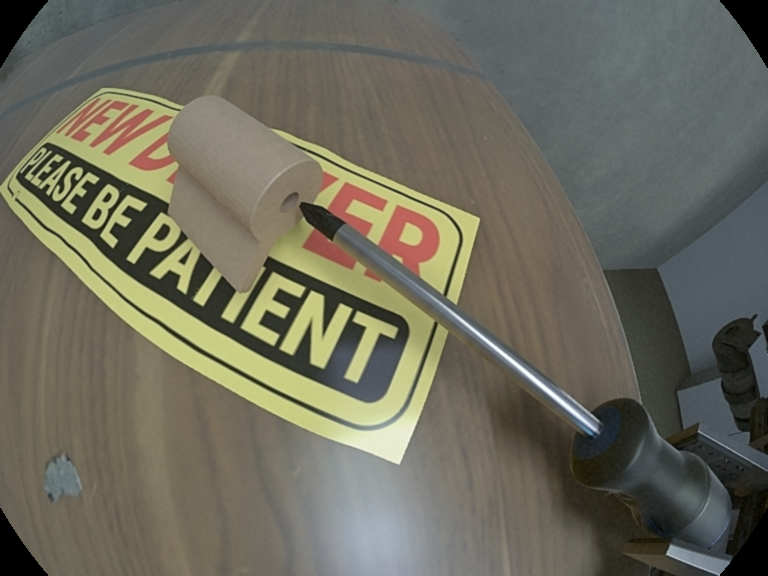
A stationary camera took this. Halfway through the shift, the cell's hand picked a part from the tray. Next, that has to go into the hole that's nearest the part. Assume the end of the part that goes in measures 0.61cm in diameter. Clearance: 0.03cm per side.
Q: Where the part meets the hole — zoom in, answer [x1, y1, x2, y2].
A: [250, 160, 380, 290]
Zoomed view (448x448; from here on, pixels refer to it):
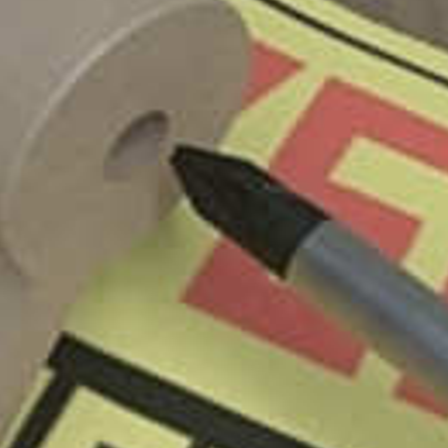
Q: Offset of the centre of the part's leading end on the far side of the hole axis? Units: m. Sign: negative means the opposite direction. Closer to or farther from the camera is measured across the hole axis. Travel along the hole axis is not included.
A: 0.001
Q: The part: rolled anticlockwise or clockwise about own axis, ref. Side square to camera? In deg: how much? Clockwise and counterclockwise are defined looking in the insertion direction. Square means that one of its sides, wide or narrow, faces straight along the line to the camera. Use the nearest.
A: anticlockwise, 19°
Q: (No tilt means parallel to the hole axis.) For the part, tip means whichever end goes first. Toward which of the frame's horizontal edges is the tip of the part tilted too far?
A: Toward the bottom edge
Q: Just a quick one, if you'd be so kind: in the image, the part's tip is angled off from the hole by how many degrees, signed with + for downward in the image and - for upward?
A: +2°
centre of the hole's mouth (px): (136, 147)
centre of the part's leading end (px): (176, 152)
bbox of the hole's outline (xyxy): [104, 110, 168, 183]
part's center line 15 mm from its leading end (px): (322, 260)
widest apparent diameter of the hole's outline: 88 px
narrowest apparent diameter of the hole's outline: 41 px
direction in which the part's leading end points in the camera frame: [-0.79, -0.61, 0.13]
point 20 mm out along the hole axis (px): (329, 305)
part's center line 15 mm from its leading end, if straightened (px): (320, 268)
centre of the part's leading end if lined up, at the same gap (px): (158, 165)
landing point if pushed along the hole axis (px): (153, 134)
